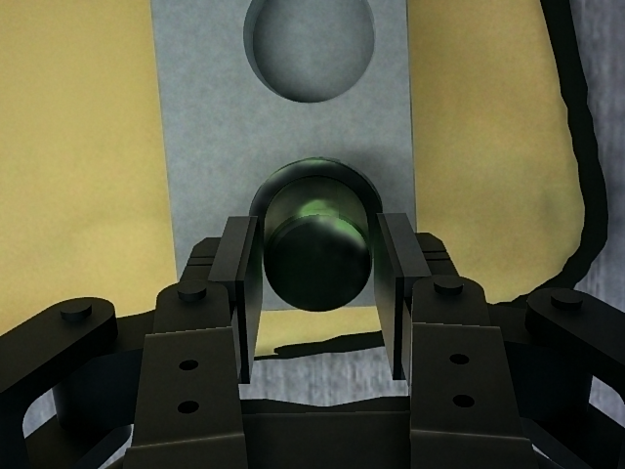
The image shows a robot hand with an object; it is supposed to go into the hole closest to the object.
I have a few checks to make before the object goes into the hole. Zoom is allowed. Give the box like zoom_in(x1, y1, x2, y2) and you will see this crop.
zoom_in(90, 30, 390, 330)
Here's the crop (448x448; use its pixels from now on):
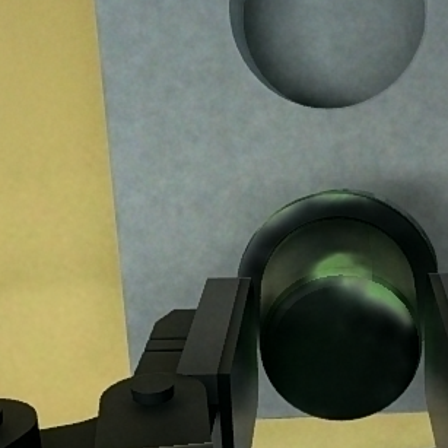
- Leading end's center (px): (337, 289)
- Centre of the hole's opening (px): (345, 284)
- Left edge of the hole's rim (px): (250, 283)
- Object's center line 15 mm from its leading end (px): (339, 319)
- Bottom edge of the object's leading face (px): (337, 382)
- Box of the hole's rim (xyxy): [250, 188, 440, 377]
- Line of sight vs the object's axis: 18 degrees
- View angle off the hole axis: 9 degrees

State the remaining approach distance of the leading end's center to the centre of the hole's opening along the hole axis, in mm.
Unclear when looking along the axis: about 6 to 27 mm. A look from the side would help.
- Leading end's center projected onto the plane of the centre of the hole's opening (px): (344, 272)

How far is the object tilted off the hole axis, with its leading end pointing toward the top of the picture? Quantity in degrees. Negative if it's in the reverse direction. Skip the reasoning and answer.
10

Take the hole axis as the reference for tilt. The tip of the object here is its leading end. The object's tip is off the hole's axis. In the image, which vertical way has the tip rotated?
Up

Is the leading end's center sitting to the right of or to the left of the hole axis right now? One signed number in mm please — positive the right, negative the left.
0.0

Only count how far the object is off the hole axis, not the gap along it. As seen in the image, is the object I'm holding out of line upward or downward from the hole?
upward

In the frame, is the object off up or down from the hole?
up
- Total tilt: 11 degrees
